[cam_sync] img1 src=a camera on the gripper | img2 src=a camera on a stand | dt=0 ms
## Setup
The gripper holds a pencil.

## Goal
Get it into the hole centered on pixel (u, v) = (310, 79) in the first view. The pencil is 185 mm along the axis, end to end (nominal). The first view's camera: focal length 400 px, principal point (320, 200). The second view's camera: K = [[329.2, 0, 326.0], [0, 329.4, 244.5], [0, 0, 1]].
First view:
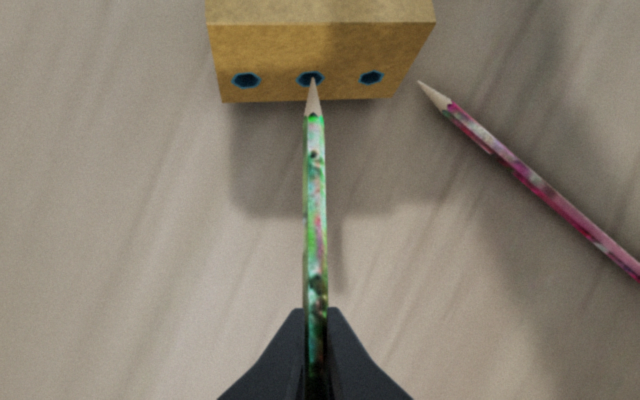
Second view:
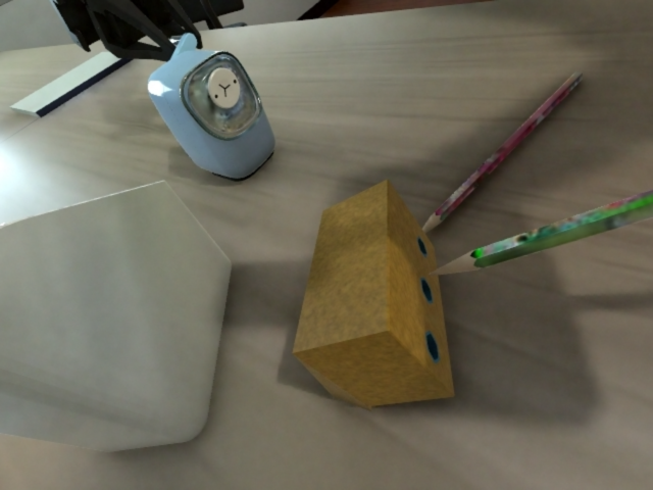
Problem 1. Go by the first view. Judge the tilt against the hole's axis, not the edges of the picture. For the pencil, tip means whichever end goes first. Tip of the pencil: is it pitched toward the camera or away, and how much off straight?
Away, 8.8°

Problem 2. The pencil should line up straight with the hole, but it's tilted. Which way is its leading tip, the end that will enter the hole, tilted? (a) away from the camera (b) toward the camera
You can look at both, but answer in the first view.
a

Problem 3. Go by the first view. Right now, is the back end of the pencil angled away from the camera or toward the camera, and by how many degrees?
Toward the camera, 8.8 degrees

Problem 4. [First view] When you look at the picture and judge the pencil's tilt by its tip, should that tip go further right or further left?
The tip should go further left.

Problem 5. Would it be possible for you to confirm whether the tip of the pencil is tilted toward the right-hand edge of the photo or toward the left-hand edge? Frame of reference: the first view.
It is tilted toward the right-hand edge.

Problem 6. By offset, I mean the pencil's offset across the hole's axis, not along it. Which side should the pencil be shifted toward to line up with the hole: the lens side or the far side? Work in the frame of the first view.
the far side

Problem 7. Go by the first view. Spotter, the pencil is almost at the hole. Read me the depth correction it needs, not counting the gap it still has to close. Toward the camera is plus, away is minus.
-9.2 mm

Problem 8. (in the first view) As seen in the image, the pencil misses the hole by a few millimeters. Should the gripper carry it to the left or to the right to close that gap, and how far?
To the left, 1.0 mm

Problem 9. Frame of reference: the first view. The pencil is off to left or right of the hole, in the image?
Right

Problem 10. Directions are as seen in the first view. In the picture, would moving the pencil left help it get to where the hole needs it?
Yes
